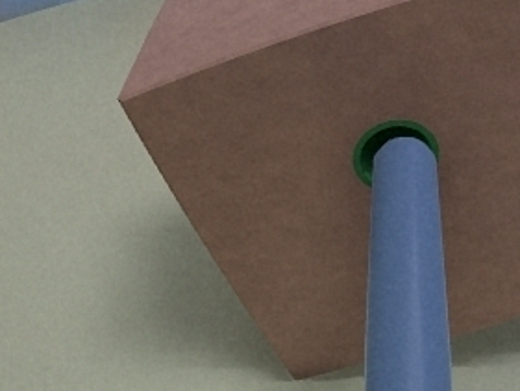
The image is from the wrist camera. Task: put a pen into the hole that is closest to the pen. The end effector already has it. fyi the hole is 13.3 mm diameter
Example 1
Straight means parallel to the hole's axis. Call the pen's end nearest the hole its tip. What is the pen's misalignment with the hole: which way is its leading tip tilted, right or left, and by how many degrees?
Right, 11 degrees
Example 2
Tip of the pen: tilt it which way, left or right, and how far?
11° to the left
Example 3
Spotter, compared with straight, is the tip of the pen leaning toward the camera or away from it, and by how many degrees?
Toward the camera, 18°
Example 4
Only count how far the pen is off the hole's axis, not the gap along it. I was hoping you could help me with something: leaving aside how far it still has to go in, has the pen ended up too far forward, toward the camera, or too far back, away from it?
forward
